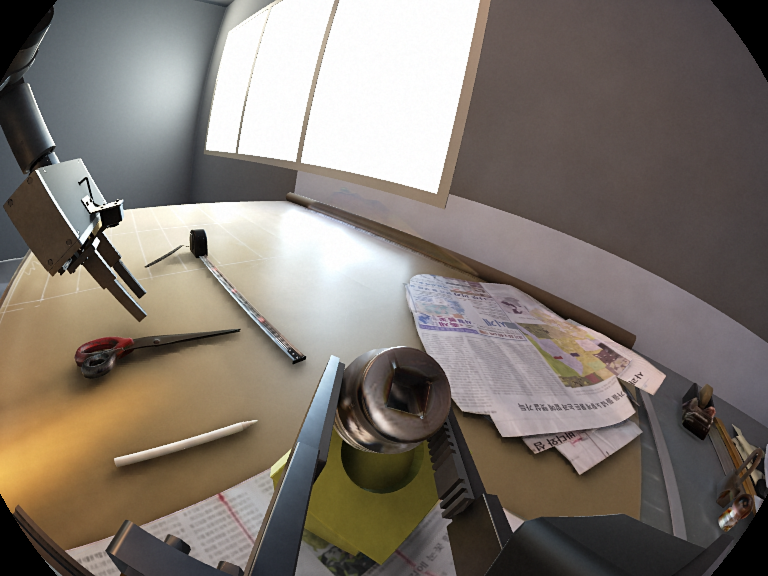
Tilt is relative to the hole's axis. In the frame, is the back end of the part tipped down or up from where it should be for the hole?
up
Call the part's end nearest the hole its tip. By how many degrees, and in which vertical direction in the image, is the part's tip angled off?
2° down
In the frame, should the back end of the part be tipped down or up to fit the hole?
down
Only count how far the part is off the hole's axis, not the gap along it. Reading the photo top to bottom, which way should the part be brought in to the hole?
Toward the bottom
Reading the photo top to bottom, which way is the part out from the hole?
Toward the top
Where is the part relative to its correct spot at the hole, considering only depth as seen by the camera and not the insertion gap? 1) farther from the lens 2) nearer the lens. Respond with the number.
2
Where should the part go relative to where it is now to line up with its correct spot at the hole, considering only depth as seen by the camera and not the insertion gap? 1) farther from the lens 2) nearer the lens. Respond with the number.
1
